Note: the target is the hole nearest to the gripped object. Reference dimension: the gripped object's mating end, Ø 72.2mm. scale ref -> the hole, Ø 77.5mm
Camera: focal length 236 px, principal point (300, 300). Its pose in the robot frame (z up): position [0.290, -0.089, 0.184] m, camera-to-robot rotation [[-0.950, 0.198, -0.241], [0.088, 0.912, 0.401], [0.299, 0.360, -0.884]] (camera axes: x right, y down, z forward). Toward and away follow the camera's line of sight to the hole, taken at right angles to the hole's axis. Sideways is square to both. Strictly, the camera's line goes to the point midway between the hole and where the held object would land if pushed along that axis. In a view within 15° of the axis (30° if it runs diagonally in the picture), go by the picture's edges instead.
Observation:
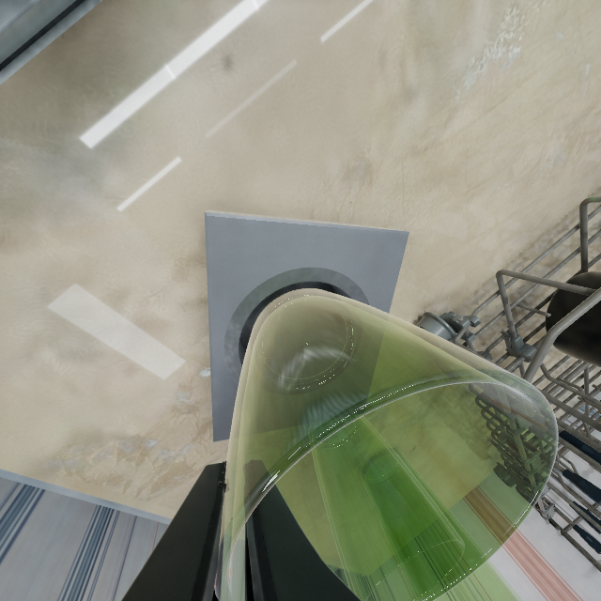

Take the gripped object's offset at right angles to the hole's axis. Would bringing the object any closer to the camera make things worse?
Yes

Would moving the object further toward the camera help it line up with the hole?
No

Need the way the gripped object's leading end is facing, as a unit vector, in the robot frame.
[-0.05, 0.06, -1.00]

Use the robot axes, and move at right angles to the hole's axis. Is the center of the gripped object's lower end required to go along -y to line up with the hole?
No

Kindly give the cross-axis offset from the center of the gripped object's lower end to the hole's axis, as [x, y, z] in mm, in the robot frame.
[-1.1, 5.3, 0.0]

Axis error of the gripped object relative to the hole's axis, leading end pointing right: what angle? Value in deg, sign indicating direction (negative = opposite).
1.4

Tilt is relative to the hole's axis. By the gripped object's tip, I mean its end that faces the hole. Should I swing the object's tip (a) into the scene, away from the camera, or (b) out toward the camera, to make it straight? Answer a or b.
b

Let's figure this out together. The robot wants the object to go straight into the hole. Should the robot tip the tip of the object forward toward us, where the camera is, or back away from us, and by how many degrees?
Forward toward us, 4.2 degrees.

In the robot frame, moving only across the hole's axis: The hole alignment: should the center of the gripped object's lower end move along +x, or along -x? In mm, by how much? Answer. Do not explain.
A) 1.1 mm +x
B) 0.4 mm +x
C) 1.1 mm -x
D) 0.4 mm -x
C
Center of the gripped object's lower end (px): (304, 339)
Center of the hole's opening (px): (305, 343)
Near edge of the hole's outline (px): (273, 292)
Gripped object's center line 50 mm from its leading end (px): (338, 399)
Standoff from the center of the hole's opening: 3.5 mm
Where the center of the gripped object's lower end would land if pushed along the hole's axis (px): (302, 336)
